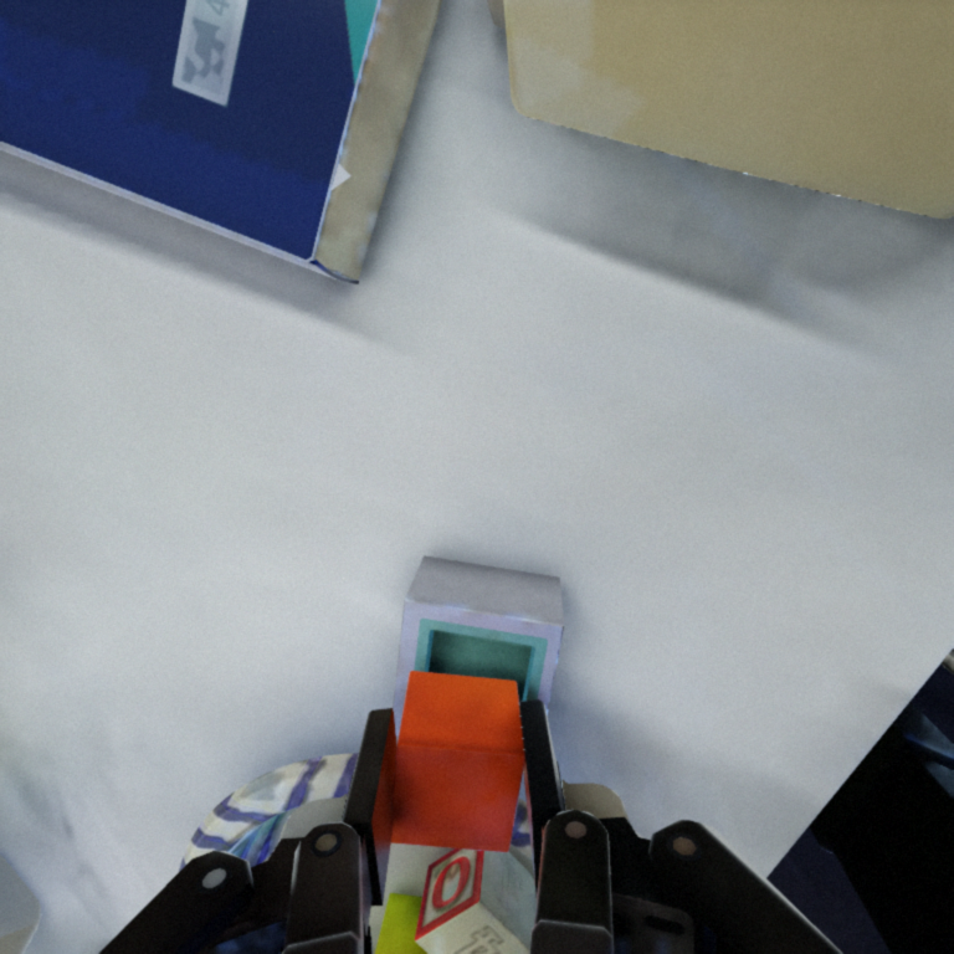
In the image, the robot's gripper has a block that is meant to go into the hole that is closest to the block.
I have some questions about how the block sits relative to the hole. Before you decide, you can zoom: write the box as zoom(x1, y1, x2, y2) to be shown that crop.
zoom(270, 510, 600, 840)
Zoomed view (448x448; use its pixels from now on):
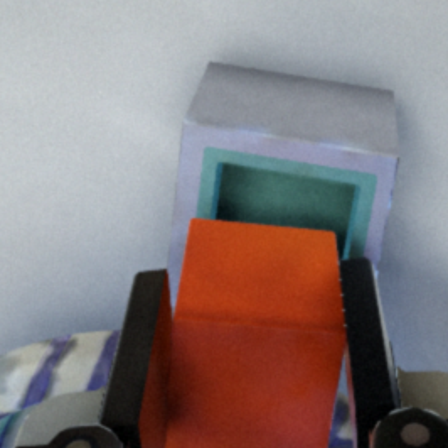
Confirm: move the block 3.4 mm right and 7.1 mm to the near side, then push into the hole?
No. Swing the block's rear end 6.1 deg left, pivoting on its leading end. Then make that move, and push it straight in.
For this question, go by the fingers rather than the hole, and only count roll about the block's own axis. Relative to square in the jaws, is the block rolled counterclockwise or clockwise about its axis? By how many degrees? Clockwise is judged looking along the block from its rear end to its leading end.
10.2 deg clockwise
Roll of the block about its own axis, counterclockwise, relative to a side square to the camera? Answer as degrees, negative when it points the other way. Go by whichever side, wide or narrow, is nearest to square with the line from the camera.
-5.1
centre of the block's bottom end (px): [255, 283]
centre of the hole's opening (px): [279, 235]
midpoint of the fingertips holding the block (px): [255, 308]
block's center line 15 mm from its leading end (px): [253, 335]
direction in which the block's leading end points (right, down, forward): [-0.01, -0.28, 0.96]
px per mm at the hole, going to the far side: 4.1
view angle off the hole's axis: 34.1 deg
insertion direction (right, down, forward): [0.09, -0.26, 0.96]
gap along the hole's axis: 7.7 mm
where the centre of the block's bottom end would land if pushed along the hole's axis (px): [259, 260]
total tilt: 6.1 deg
